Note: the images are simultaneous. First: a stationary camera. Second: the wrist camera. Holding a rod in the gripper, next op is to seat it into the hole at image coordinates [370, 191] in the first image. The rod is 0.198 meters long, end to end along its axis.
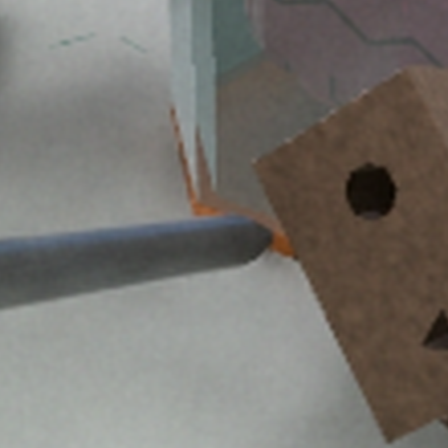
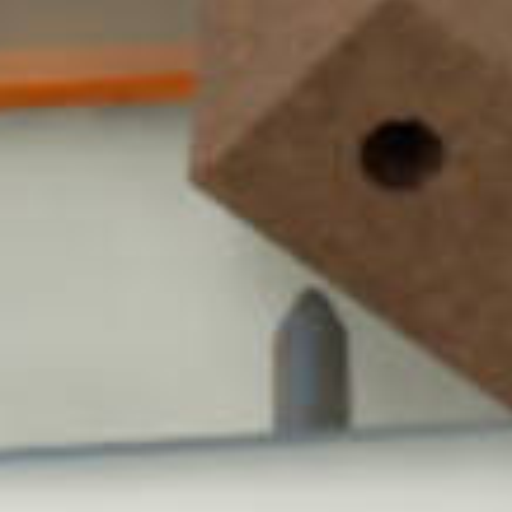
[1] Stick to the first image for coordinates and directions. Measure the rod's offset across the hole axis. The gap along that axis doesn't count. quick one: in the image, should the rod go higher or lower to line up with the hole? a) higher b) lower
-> a
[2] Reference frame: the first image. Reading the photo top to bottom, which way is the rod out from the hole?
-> Toward the bottom
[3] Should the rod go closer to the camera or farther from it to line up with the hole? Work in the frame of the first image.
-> Closer
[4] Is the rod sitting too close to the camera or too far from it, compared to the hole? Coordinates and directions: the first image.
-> Too far
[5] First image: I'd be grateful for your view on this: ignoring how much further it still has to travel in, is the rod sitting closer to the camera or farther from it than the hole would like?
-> farther
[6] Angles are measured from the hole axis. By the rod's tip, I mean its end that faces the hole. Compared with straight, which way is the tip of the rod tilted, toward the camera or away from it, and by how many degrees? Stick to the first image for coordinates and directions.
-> Away from the camera, 2°
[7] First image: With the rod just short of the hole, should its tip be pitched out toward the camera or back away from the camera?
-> Out toward the camera
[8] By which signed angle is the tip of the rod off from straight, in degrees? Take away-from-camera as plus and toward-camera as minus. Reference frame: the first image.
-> +2°
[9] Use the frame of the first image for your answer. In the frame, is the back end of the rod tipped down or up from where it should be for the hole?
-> up
